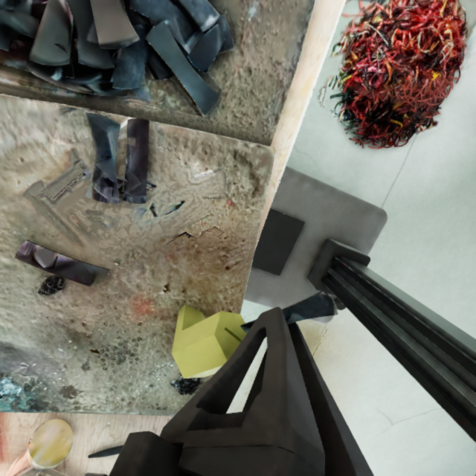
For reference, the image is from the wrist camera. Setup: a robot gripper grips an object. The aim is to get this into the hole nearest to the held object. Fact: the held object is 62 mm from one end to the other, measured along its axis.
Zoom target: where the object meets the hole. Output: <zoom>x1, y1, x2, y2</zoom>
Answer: <zoom>200, 270, 340, 410</zoom>
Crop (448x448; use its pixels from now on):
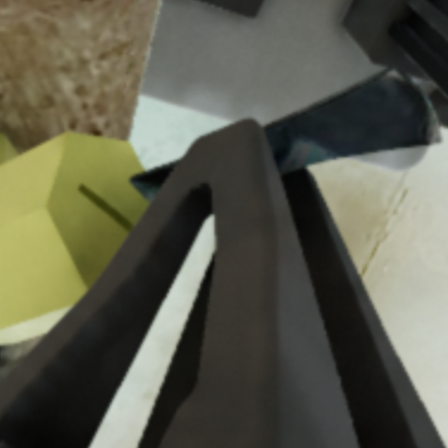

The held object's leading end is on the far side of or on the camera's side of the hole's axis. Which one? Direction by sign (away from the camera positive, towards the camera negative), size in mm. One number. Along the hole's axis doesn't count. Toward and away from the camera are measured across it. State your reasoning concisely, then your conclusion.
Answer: Leading end at (155, 205), hole at (112, 212)
Gap along the axis ≈ 5.2 mm
Pushed straight in, it lands at (137, 212)
Its miss has a component of 23.3 px away from the camera
Scale that way ≈ 3.23 px/mm
Offset = 23.3 / 3.23 = 7.2 mm
Answer: 7.2

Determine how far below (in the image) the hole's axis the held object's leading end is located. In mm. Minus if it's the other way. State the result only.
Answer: 1.8

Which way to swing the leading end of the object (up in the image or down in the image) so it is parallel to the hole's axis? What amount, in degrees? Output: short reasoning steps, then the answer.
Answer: Leading end at (155, 205)
50 mm back along its center line: (366, 123)
If it were straight, that would be at (366, 120)
The difference has a component of 2.6 px down in the image
At about 6.21 px/mm, that's 2.6 / 6.21 = 0.4 mm
Its tail end leans asin(0.4 / 50) = 0° that way
Answer: 0°

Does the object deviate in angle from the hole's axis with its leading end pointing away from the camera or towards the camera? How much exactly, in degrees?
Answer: 0°

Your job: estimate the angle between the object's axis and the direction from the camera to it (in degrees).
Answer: 51°

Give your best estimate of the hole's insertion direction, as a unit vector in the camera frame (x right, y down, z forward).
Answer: [-0.71, 0.49, 0.51]

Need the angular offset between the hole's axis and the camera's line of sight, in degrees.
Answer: 48°

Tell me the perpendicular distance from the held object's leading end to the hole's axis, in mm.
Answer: 7.4 mm
